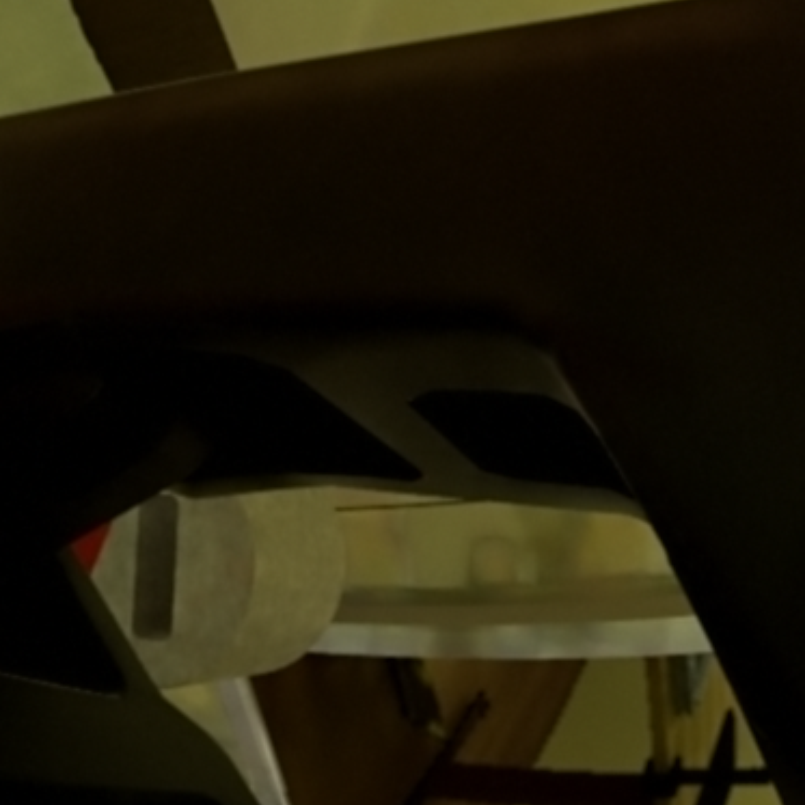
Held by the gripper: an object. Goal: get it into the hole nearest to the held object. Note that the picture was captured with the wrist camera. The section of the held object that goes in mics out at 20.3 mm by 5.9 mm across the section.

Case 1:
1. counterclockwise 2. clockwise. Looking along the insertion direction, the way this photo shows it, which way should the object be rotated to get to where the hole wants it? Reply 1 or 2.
1
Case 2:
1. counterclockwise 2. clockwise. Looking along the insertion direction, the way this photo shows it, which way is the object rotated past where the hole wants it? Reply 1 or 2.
2
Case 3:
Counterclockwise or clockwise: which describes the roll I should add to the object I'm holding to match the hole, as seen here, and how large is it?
Counterclockwise, 14°.
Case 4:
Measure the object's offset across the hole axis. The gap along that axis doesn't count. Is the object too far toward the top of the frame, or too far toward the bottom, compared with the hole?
Too far toward the top
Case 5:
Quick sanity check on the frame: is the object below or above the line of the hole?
Above
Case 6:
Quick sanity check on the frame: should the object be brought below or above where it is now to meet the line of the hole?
Below
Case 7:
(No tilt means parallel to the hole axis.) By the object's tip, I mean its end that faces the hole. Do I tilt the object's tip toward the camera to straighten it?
Yes.
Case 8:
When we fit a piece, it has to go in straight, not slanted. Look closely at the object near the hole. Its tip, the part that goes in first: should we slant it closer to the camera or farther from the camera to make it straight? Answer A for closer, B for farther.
A
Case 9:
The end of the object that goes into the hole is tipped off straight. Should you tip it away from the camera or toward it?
toward
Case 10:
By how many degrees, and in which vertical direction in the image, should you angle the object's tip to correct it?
12° up
